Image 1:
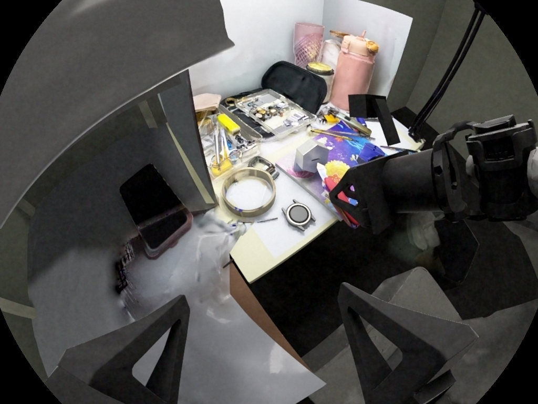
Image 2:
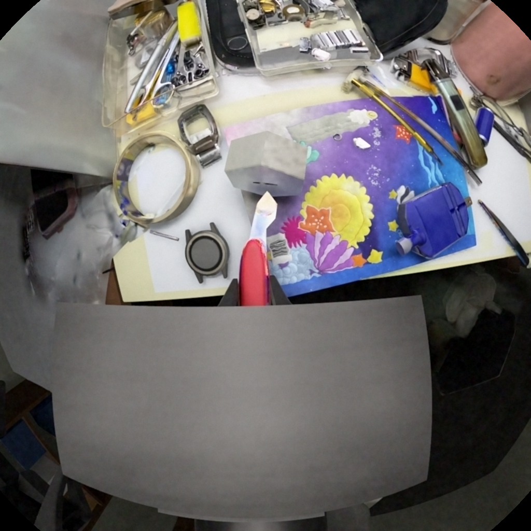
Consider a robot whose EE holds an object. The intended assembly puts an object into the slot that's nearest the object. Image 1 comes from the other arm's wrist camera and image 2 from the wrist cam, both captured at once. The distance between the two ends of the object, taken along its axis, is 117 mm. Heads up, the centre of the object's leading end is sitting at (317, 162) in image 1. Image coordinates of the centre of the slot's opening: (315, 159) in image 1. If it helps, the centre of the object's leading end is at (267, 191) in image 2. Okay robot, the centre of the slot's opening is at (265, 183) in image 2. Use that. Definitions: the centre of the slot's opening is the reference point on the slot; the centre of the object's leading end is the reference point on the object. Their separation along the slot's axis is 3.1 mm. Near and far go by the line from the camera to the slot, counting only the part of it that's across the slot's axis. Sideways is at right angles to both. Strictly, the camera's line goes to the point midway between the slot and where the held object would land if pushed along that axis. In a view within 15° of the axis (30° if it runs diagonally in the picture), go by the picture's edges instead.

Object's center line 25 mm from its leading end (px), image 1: (325, 174)
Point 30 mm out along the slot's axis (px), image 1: (325, 170)
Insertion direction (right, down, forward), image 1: [-0.33, -0.66, 0.67]
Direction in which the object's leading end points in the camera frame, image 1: [-0.39, -0.82, 0.43]
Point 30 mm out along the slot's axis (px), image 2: (257, 229)
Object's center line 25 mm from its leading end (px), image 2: (264, 229)
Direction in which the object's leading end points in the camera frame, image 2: [0.07, -0.96, -0.26]
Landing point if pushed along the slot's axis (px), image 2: (268, 186)
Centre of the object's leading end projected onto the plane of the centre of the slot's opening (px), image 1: (316, 161)
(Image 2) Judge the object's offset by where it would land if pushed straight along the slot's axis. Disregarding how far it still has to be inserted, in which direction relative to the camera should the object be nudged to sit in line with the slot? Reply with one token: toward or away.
toward
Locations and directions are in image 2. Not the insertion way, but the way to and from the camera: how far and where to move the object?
4.8 mm closer to the camera
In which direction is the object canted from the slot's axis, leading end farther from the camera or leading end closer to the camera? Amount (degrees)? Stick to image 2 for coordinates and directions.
16° closer
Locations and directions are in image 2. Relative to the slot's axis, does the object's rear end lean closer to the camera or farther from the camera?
Farther
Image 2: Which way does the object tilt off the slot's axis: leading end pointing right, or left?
Left
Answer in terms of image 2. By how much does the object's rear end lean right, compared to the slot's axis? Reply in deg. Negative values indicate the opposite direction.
5
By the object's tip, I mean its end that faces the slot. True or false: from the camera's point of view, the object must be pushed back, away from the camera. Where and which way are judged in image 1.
False
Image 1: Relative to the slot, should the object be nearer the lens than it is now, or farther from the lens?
Nearer
